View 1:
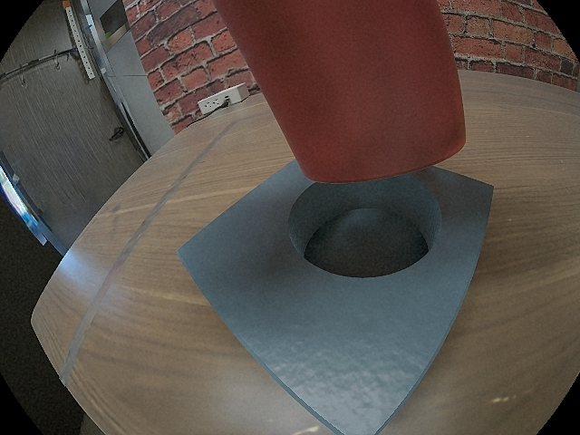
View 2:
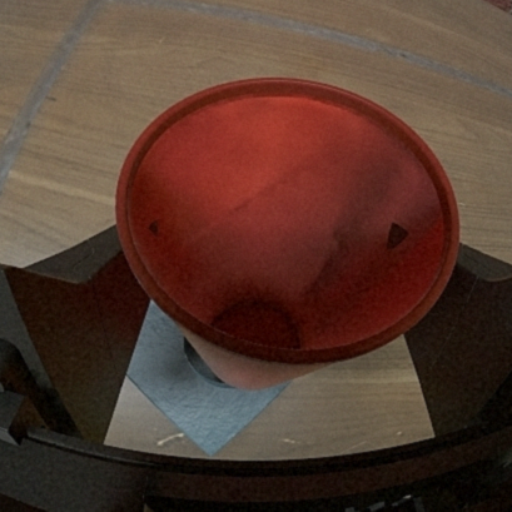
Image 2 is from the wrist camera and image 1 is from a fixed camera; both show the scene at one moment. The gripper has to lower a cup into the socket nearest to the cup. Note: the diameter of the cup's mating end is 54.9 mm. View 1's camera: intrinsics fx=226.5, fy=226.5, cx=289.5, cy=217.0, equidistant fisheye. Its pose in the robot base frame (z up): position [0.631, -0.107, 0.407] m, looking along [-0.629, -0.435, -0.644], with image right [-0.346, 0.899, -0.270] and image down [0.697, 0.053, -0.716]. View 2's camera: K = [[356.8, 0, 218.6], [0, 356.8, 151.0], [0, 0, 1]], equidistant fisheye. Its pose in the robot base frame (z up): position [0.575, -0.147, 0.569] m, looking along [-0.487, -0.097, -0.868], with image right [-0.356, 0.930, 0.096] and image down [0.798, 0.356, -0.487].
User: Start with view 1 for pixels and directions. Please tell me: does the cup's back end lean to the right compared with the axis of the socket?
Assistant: no

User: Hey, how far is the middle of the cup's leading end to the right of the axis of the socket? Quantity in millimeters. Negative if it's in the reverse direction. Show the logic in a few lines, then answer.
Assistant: Leading end at (382, 148), socket at (363, 208)
Gap along the axis ≈ 23.2 mm
Pushed straight in, it lands at (384, 206)
Its miss has a component of 20.5 px to the right
Scale that way ≈ 2.71 px/mm
Offset = 20.5 / 2.71 = 7.6 mm
Answer: 7.6

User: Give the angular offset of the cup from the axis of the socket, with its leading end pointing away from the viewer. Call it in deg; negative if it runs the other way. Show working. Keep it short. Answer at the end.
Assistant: If it were straight, the cup would be seen about 63° from end-on
It's seen about 76° from end-on
Its back end leans 76 - 63 = 13° away from the viewer, so its leading end points toward the viewer
Answer: -13
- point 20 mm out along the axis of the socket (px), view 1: (359, 160)
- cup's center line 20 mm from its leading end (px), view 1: (363, 84)
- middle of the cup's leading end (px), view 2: (252, 344)
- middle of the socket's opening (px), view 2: (232, 342)
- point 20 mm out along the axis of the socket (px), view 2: (237, 343)
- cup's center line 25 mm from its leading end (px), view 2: (256, 332)
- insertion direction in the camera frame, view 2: [-0.10, 0.49, 0.87]
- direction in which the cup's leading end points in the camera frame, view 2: [0.01, 0.71, 0.71]
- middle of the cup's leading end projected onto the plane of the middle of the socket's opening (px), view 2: (245, 343)
